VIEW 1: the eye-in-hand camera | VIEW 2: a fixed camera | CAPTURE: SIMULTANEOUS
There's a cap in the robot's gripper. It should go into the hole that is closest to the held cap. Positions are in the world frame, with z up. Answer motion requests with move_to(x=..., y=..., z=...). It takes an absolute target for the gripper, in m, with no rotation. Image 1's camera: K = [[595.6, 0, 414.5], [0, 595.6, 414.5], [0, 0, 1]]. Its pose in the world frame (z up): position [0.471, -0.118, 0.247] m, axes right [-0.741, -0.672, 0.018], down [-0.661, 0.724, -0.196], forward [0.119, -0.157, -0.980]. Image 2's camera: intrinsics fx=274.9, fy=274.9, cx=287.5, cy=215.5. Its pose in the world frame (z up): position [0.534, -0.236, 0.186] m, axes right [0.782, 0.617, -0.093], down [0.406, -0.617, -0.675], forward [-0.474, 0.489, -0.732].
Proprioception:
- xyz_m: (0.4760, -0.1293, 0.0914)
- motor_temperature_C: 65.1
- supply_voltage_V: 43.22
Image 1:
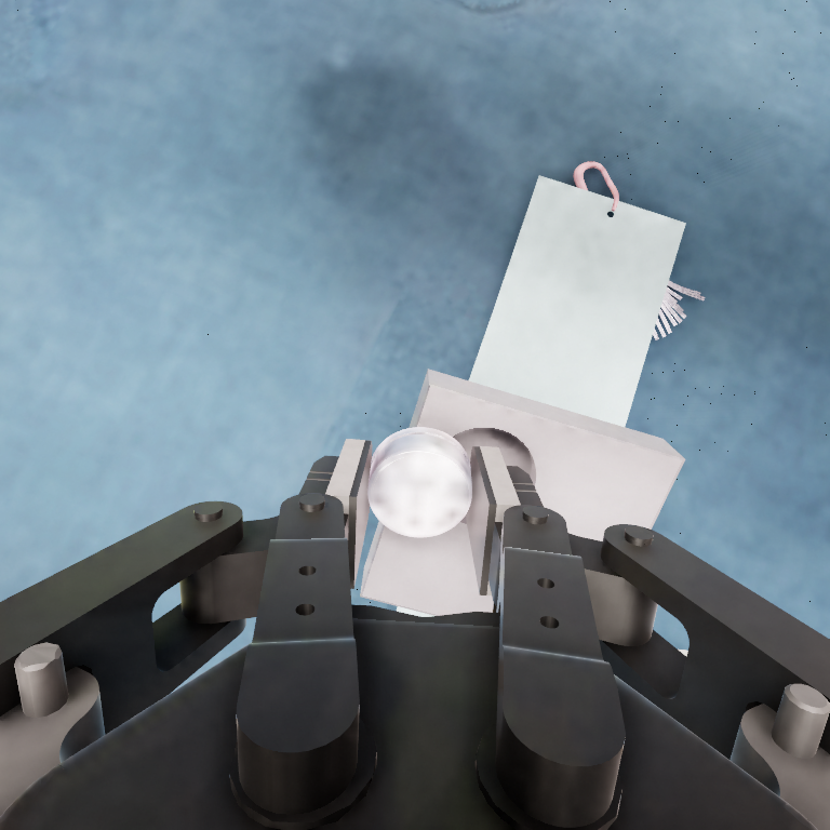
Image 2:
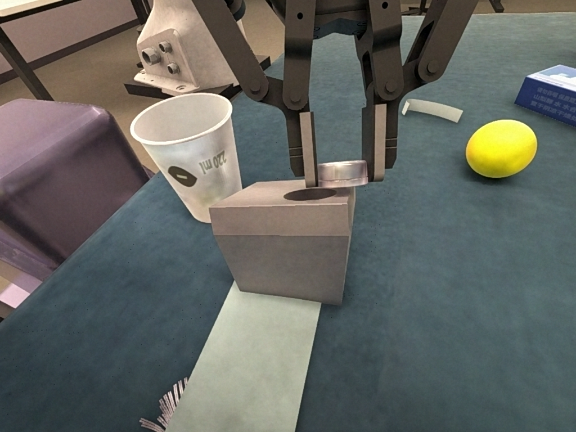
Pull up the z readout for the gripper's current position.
0.0914
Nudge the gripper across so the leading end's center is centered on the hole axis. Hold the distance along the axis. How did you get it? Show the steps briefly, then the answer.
Now at (0.4760, -0.1293, 0.0914)
Move by (-0.0151, -0.0095, -0.0015)
x: 0.4760 - 0.0151 = 0.4609
y: -0.1293 - 0.0095 = -0.1388
z: 0.0914 - 0.0015 = 0.0899
Final answer: move_to(x=0.4609, y=-0.1388, z=0.0899)
